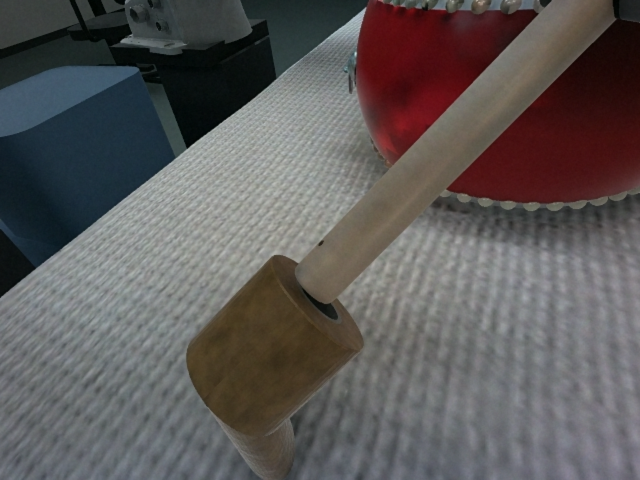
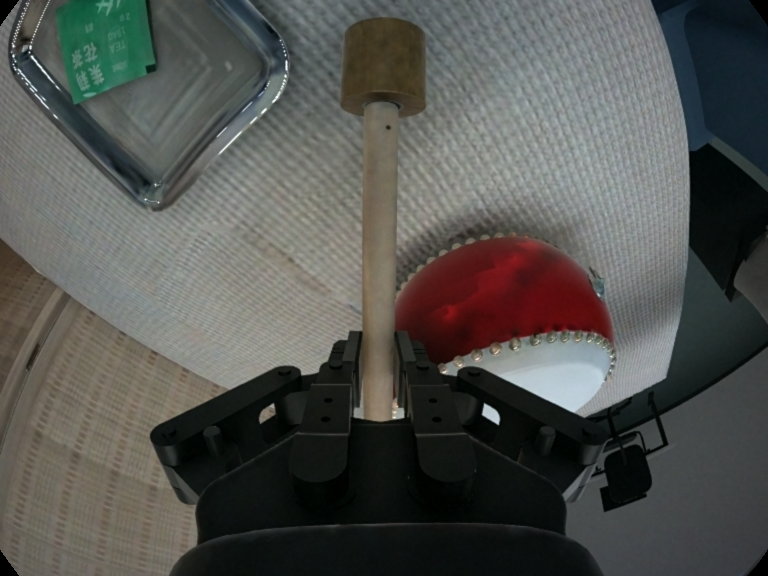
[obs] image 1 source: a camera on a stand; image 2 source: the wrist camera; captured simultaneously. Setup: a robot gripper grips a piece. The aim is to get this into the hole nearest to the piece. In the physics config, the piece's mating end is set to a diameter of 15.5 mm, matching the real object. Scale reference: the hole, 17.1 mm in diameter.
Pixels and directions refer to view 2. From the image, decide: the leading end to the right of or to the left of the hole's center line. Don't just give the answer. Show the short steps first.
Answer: Leading end at (381, 105), hole at (382, 106)
Gap along the axis ≈ 2.2 mm
Pushed straight in, it lands at (381, 101)
Its miss has a component of 1.6 px left
Scale that way ≈ 2.14 px/mm
Offset = 1.6 / 2.14 = 0.7 mm
So: left

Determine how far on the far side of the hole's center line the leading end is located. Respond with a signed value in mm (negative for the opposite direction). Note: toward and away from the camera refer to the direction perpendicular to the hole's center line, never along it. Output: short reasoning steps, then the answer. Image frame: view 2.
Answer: View 2: leading end at (381, 105), hole at (382, 106)
View 1: leading end at (309, 288), hole at (319, 299)
Let g be the gap along the axis, d the offset away from view 2's camera, and s the offset to the right in view 2
s ≈ -0.7 mm
In view 2 it looks -0.6 mm out along the axis: 0.95 g + 0.32 d = -0.6
In view 1 it looks -4.4 mm across the axis (down is positive): 0.61 d - 0.8 s = -4.4
Solving: g = 2.1 mm, d = -8.1 mm
So: -8.1

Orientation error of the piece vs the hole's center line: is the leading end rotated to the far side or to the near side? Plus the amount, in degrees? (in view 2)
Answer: 0 degrees

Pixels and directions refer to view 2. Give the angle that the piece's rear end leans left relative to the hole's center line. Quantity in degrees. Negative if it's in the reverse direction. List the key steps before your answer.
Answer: Leading end at (381, 105)
50 mm back along its center line: (379, 211)
If it were straight, that would be at (378, 211)
The difference has a component of 1.1 px right
At about 2.23 px/mm, that's 1.1 / 2.23 = 0.5 mm
Its rear end leans asin(0.5 / 50) = 1° that way, so its leading end points left
So: -1
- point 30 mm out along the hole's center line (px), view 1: (385, 234)
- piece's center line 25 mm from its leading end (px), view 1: (367, 230)
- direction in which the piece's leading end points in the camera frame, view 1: [-0.69, 0.71, 0.15]
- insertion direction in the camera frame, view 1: [-0.69, 0.70, 0.15]
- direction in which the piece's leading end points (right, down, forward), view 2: [0.01, -0.97, -0.23]
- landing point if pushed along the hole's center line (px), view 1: (304, 293)
